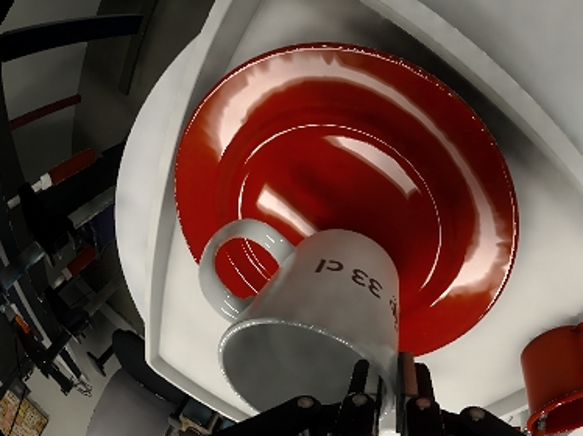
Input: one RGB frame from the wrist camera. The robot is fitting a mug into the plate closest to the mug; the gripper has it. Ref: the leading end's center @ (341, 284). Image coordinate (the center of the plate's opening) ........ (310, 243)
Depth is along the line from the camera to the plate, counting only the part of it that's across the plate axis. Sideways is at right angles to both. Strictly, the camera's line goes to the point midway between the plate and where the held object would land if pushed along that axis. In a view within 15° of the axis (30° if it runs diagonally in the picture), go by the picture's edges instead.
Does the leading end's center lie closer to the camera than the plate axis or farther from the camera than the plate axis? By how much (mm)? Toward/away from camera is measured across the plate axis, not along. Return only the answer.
14.1 mm farther

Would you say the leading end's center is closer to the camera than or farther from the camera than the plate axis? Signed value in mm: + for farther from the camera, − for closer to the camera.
14.1

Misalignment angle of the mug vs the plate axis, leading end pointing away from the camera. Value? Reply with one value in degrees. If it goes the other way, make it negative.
11

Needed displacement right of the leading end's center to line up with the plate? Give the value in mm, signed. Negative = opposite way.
-31.1

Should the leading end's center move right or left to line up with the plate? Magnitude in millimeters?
31.1 mm left

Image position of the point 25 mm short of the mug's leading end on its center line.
(333, 304)

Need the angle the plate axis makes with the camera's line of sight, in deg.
40

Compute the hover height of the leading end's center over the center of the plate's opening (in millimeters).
8.2

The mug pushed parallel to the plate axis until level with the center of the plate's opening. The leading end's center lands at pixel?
(343, 276)
